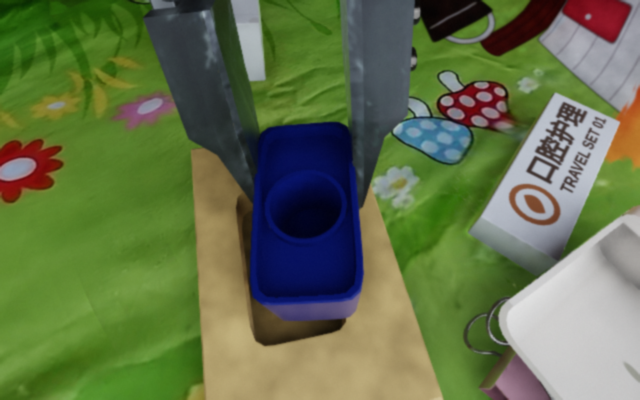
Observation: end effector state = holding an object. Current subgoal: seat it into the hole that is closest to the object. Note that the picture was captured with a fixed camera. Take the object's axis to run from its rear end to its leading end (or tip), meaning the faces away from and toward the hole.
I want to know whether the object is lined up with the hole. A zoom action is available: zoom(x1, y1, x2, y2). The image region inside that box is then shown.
zoom(120, 40, 480, 400)
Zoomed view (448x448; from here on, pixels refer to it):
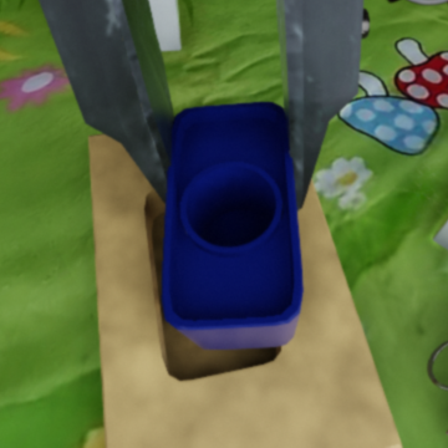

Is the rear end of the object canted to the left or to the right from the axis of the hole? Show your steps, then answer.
Leading end at (241, 250)
20 mm back along its center line: (232, 212)
If it were straight, that would be at (243, 207)
The difference has a component of 11.4 px to the left
At about 4.97 px/mm, that's 11.4 / 4.97 = 2.3 mm
Its rear end leans asin(2.3 / 20) = 7° that way, so its leading end points to the right
Final answer: Left

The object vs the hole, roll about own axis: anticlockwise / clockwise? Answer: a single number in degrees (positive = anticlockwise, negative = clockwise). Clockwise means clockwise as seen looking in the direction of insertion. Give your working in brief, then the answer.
Across its leading end, its midline runs from (193, 253) to (290, 247)
Matched to the hole, that would run from (193, 261) to (289, 238)
So it's rolled about 10° clockwise
Final answer: -10

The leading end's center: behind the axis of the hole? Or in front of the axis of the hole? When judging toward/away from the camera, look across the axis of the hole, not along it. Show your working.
Leading end at (241, 250), hole at (208, 266)
Gap along the axis ≈ 3.4 mm
Pushed straight in, it lands at (241, 255)
Its miss has a component of 9.5 px away from the viewer
Scale that way ≈ 3.82 px/mm
Offset = 9.5 / 3.82 = 2.5 mm
Final answer: Behind

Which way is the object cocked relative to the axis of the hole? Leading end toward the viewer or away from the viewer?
Away

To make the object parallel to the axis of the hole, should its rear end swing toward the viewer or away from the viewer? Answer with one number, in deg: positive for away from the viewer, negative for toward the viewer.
3

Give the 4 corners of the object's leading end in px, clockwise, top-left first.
(195, 170), (284, 164), (299, 347), (190, 352)

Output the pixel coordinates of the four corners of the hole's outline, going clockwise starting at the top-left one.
(141, 189), (242, 173), (288, 359), (164, 385)

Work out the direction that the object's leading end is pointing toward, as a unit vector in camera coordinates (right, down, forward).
[0.08, 0.47, 0.88]
